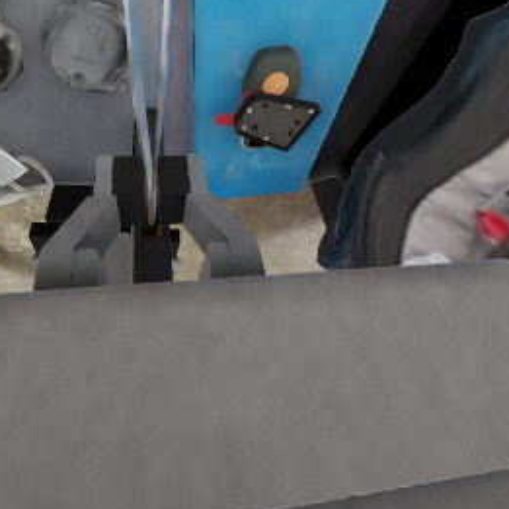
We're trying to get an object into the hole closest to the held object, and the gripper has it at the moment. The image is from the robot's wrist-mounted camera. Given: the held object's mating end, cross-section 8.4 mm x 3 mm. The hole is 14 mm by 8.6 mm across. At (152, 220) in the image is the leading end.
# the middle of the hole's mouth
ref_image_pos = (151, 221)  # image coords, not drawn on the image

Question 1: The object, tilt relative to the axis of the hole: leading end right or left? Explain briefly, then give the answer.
Leading end at (152, 220)
50 mm back along its center line: (150, 134)
If it were straight, that would be at (167, 126)
The difference has a component of 15.6 px left
At about 3.4 px/mm, that's 15.6 / 3.4 = 4.6 mm
Its rear end leans asin(4.6 / 50) = 5° that way, so its leading end points right
Answer: Right
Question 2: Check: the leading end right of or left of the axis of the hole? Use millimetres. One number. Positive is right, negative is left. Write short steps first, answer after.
Leading end at (152, 220), hole at (151, 221)
Gap along the axis ≈ 1.7 mm
Pushed straight in, it lands at (152, 222)
Its miss has a component of 0.3 px right
Scale that way ≈ 2.35 px/mm
Offset = 0.3 / 2.35 = 0.1 mm
Answer: +0.1
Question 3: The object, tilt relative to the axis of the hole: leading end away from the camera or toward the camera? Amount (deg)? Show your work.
If it were straight, the object would be seen about 35° from end-on
It's seen about 30° from end-on
Its rear end leans 35 - 30 = 5° toward the camera, so its leading end points away from the camera
Answer: Away, 5 degrees
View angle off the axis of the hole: 34 degrees
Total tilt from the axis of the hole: 7 degrees
